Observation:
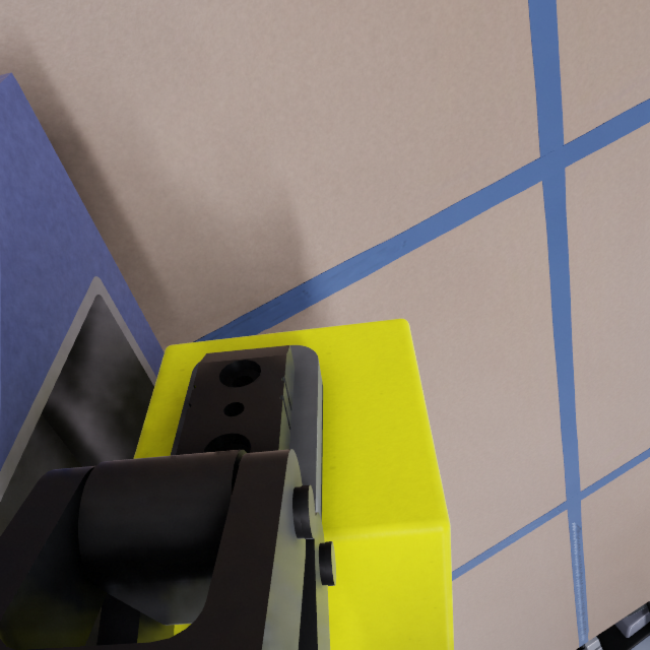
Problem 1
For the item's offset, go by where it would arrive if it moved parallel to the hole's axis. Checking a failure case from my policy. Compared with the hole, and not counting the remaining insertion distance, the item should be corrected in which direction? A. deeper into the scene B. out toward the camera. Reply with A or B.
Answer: B
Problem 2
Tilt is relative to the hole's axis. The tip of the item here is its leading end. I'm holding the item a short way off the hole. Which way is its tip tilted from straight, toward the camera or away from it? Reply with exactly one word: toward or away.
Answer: toward
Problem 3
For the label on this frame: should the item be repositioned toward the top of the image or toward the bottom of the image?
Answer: Top
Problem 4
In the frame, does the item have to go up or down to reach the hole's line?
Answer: It has to go up in the frame.
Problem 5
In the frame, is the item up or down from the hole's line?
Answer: It's down from the line in the frame.
